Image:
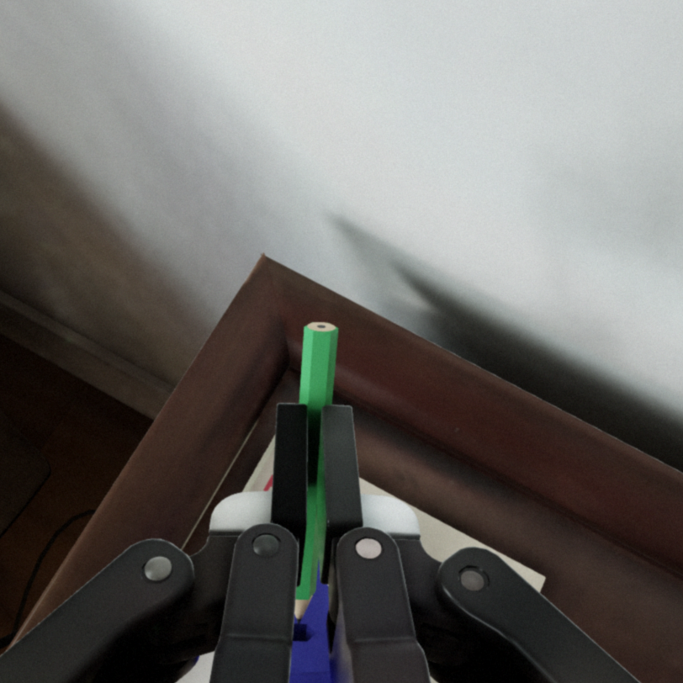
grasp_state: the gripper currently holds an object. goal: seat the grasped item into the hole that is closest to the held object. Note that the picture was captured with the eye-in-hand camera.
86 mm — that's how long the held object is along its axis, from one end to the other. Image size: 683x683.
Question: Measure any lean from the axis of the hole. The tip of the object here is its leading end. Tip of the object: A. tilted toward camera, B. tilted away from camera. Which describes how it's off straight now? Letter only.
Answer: B

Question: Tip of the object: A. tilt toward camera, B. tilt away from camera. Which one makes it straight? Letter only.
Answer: A
